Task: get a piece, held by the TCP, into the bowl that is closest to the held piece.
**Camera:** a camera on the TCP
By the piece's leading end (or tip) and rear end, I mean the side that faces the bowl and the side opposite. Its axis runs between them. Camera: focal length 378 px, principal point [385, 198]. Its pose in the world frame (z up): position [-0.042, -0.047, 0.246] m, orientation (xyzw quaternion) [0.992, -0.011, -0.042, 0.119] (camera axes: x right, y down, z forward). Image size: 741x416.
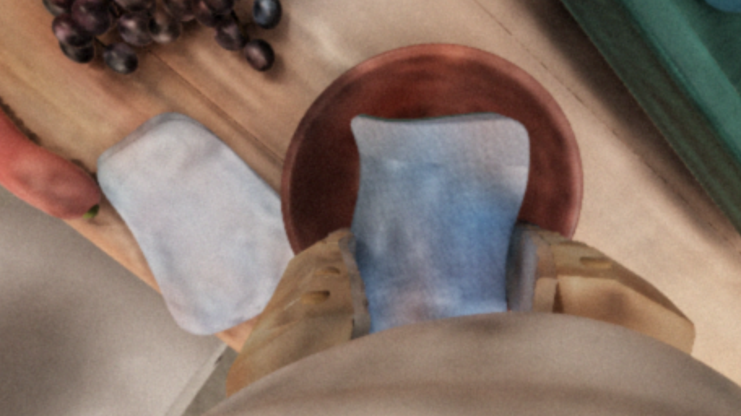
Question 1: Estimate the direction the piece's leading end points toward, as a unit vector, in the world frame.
[0.02, 0.06, -1.00]
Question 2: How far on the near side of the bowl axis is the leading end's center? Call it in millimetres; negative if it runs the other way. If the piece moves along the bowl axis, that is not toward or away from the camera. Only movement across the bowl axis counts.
-14.9
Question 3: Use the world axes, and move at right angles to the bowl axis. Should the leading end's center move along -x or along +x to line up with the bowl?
-x
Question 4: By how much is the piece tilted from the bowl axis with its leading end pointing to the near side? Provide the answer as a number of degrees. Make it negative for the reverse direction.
+3
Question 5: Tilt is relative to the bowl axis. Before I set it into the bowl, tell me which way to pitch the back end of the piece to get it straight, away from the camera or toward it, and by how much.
Toward the camera by 3°
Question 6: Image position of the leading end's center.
[430, 237]
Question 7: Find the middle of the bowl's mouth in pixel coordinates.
[426, 202]
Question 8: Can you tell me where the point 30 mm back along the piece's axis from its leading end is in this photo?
[432, 266]
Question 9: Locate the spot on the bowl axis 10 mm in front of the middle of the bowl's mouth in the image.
[426, 208]
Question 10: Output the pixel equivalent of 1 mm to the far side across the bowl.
1.9
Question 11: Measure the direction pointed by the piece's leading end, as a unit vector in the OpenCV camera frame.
[0.09, -0.29, 0.95]
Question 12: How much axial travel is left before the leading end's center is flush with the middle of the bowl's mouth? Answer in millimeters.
Hard to tell from nearly end-on: about 6 to 26 mm. A look from the side would settle it.
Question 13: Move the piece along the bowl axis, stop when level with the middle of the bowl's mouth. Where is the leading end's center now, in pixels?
[430, 231]
